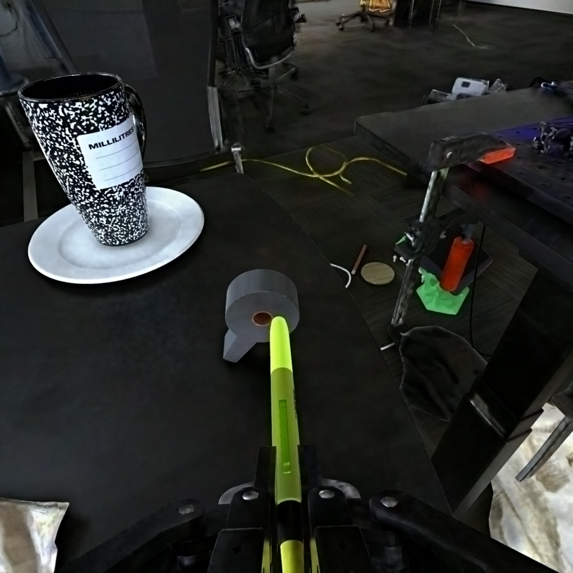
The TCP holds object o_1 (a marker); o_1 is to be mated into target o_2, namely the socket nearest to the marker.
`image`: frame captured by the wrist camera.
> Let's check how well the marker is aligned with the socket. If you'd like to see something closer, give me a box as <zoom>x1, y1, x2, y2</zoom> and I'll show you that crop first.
<zoom>190, 270, 340, 420</zoom>
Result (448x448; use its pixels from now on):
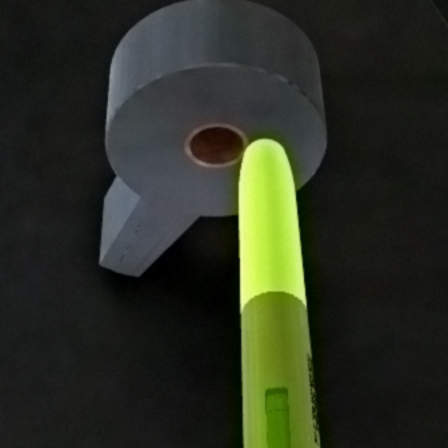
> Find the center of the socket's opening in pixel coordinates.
[216, 146]
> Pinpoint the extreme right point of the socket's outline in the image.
[243, 144]
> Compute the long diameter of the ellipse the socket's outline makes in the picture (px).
54 px
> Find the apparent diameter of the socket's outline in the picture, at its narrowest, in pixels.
37 px
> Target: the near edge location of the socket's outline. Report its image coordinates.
[215, 127]
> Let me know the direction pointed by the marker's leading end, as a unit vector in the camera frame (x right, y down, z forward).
[-0.05, -0.52, 0.85]
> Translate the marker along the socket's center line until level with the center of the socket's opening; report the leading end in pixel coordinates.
[261, 97]
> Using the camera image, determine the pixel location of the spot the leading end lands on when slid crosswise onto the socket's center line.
[217, 202]
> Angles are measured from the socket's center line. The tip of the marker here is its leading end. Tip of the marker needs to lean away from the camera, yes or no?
No
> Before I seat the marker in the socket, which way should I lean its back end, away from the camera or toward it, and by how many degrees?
Away from the camera, by 11 degrees.
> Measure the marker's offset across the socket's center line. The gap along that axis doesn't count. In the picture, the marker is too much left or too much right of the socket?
Too much right
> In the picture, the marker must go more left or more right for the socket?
More left
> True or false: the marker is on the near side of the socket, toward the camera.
True
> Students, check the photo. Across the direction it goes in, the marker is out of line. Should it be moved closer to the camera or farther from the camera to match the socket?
Farther
